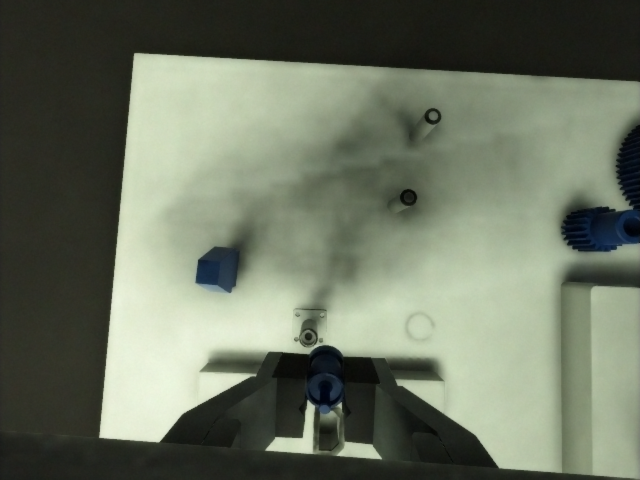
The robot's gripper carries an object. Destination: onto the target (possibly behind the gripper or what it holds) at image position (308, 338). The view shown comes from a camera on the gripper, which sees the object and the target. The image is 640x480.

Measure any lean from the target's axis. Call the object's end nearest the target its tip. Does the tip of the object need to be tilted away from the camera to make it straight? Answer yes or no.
yes
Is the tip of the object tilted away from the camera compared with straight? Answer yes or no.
no
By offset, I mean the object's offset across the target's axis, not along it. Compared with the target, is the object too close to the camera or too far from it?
Too far
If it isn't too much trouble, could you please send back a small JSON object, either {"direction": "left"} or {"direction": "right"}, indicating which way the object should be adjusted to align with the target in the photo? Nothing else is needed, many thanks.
{"direction": "left"}
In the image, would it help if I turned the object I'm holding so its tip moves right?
No
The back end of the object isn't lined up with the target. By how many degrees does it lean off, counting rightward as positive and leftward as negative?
-3.5°
